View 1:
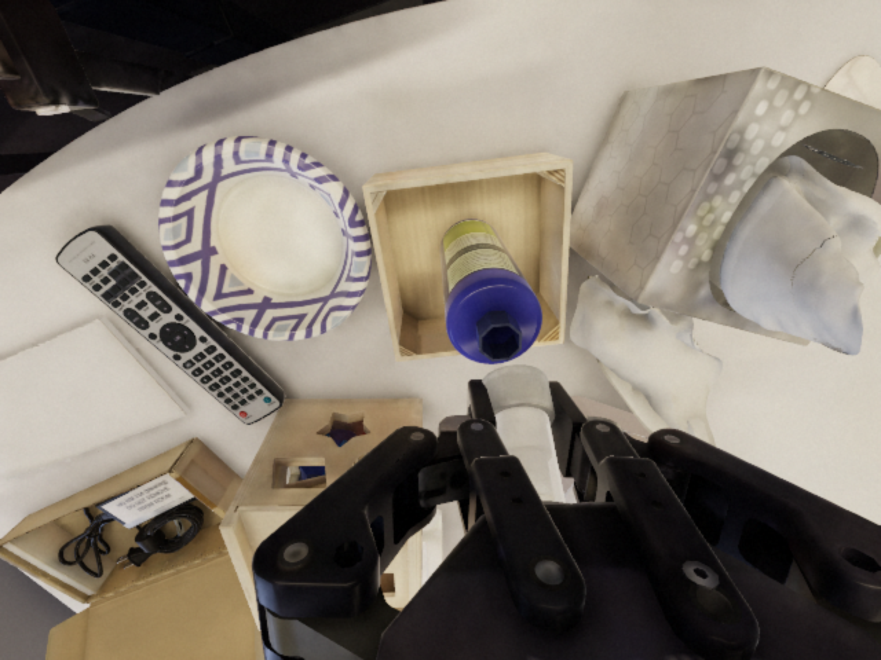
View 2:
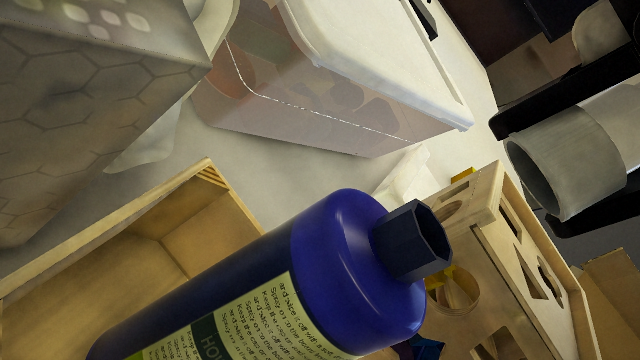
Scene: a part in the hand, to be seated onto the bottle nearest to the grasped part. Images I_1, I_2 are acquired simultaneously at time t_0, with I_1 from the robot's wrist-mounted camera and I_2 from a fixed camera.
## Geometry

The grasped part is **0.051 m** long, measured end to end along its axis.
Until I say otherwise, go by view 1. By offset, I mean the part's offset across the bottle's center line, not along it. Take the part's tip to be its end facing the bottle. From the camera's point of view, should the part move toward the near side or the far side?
Toward the near side.
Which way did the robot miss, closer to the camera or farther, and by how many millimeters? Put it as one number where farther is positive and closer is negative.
+2.1 mm
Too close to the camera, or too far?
Too far.
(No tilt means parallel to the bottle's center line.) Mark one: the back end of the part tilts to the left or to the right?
left
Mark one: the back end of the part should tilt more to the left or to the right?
right
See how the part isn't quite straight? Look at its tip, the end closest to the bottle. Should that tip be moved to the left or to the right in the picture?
Left
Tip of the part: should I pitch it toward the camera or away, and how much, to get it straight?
Away, 18°
